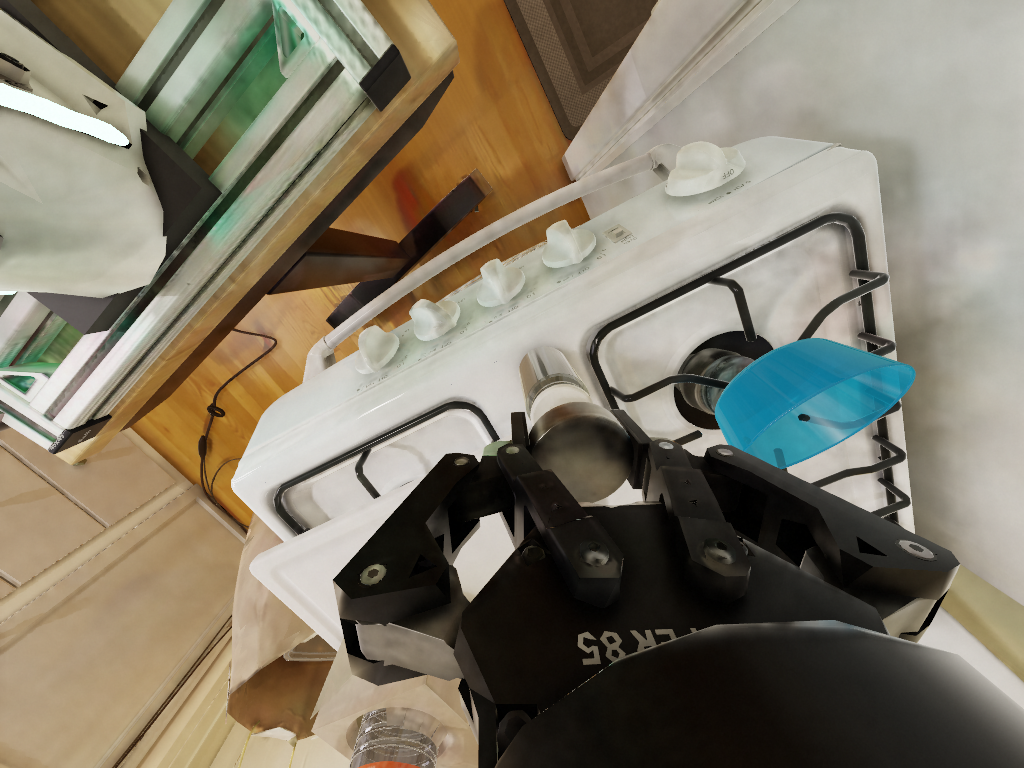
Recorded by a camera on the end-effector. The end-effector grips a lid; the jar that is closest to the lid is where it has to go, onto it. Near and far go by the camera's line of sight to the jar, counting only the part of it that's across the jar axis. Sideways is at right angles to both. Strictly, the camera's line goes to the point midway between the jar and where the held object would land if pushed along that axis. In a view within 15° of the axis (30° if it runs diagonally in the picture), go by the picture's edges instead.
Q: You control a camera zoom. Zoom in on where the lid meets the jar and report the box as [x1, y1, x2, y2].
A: [420, 320, 640, 540]
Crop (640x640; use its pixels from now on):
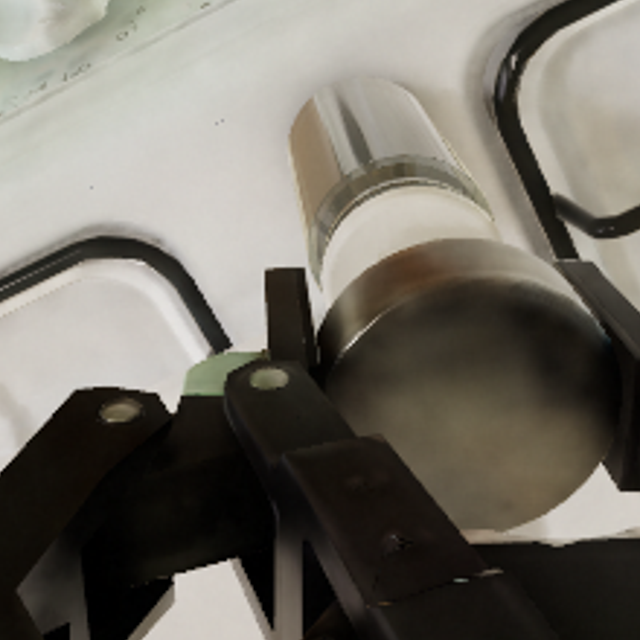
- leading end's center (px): [450, 365]
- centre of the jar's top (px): [418, 284]
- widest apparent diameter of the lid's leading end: 284 px
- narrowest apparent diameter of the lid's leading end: 241 px
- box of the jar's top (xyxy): [323, 195, 512, 366]
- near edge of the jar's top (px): [384, 203]
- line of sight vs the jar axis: 28.2°
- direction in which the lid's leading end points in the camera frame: [-0.05, -0.35, 0.94]
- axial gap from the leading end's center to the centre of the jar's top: 50.2 mm
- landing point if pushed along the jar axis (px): [396, 236]
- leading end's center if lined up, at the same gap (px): [476, 424]
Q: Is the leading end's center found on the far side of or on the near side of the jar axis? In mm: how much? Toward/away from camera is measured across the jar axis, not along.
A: near side, 12.0 mm
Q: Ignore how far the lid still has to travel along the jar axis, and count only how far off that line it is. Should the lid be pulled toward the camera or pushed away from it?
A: pushed
